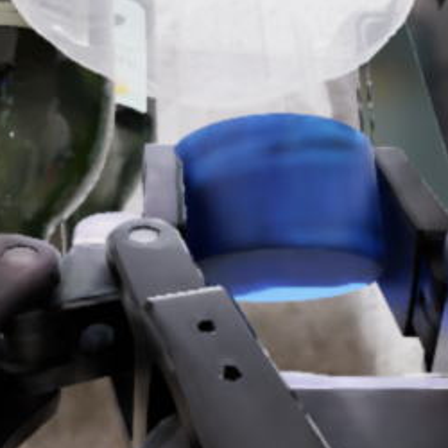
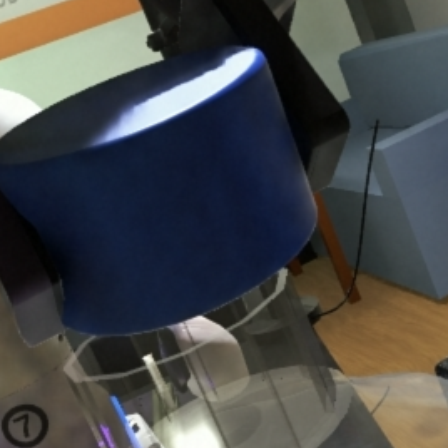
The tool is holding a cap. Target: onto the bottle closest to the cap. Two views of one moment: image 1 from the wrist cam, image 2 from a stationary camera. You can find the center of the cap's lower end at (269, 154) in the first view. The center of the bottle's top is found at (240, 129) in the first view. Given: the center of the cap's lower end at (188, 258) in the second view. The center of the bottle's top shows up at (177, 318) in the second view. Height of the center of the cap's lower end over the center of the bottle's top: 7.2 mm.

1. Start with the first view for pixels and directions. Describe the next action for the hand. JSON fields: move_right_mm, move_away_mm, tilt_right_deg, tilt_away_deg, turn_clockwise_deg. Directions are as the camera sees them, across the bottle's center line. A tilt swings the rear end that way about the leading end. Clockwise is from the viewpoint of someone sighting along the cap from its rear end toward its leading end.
{"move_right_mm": -5.5, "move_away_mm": -0.2, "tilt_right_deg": 4, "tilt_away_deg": -10, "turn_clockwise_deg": 0}
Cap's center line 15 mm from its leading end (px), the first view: (273, 223)
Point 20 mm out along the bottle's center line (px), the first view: (248, 210)
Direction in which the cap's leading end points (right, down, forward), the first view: [0.00, -0.90, 0.43]
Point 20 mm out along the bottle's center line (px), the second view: (122, 197)
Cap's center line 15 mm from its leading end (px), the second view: (151, 171)
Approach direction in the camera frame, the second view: [0.37, 0.91, 0.20]
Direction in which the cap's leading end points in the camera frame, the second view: [0.32, 0.87, 0.37]
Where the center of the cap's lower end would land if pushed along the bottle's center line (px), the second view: (206, 301)
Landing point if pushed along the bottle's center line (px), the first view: (265, 126)
